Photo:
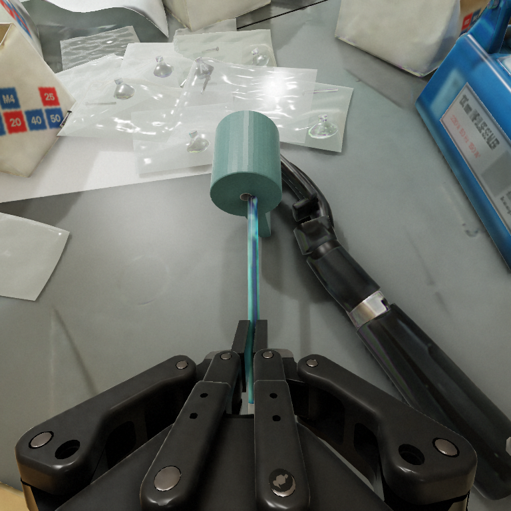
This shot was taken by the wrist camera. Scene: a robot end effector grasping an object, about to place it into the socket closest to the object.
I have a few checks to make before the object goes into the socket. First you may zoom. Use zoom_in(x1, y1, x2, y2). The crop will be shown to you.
zoom_in(200, 180, 300, 280)
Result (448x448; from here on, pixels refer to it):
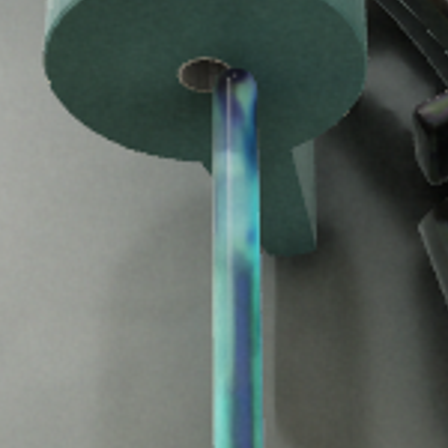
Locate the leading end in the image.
(234, 77)
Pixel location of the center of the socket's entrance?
(206, 75)
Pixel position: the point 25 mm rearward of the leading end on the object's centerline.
(236, 217)
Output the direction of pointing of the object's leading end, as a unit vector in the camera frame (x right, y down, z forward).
[-0.01, -0.94, 0.34]
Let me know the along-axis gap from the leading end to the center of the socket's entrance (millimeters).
0
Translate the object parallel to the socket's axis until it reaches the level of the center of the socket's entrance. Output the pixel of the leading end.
(234, 75)
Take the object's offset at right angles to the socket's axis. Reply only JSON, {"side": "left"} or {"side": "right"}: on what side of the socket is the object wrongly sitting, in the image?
{"side": "right"}
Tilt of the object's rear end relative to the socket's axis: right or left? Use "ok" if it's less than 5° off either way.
ok
